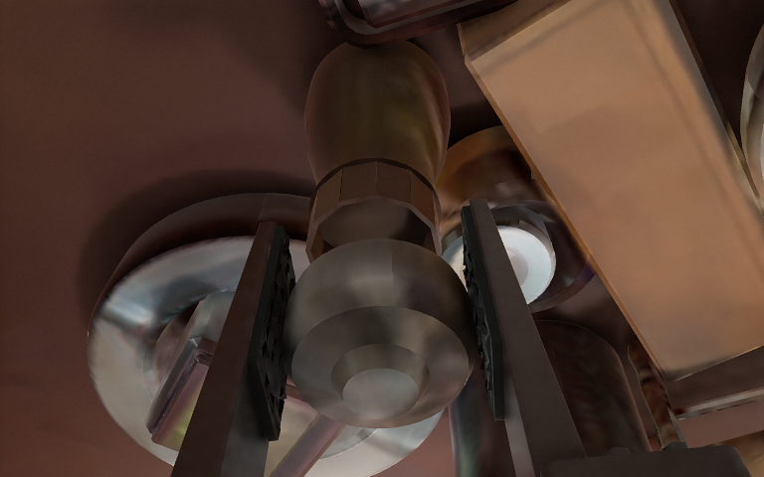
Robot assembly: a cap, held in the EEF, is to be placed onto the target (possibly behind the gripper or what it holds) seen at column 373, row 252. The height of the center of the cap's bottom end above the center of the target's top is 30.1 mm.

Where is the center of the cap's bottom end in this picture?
(379, 308)
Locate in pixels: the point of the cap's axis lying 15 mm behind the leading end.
(380, 354)
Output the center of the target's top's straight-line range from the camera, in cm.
20.0 cm
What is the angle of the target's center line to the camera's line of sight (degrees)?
37
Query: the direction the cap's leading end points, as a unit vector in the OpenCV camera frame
[-0.02, -0.60, 0.80]
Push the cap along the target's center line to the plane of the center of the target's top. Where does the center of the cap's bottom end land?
(380, 233)
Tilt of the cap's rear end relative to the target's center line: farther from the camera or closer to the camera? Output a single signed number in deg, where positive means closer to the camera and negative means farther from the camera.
-1
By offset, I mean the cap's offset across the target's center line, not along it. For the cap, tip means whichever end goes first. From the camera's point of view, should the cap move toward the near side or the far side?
Toward the far side.
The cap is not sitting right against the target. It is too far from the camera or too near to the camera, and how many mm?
Too near to the camera, by 6 mm.
